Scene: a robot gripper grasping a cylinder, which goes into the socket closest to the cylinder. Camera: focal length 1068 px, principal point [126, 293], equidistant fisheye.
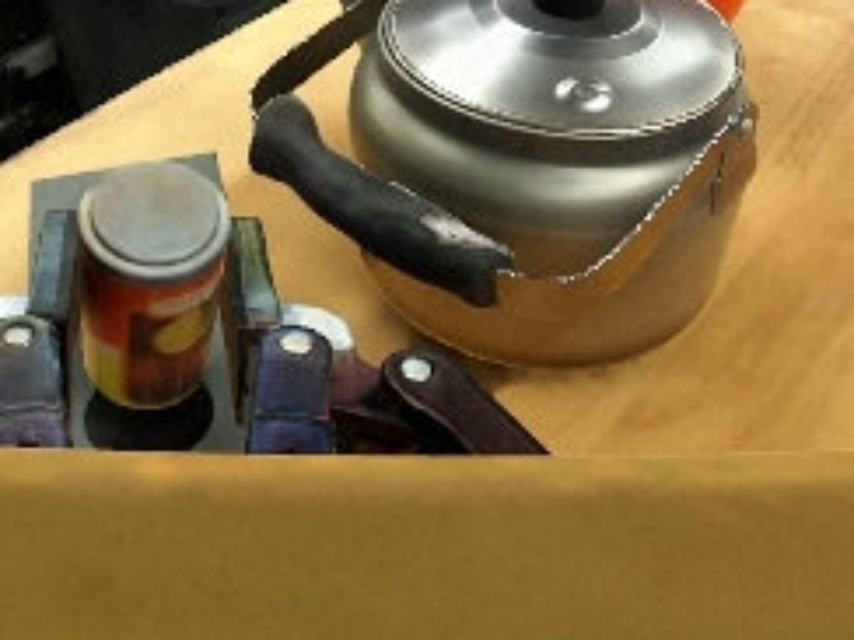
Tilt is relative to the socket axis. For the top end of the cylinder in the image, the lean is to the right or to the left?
right
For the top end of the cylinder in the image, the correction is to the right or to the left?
left
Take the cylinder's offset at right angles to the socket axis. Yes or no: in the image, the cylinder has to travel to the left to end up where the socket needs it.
Yes
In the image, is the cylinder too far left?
No
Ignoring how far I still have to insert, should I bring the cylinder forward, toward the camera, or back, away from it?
I should bring it forward.
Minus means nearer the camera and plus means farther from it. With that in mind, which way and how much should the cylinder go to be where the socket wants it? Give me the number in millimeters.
-12.9 mm
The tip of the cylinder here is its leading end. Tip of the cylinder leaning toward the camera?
No
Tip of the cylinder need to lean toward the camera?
Yes
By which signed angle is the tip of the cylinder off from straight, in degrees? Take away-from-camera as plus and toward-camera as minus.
+15.1°
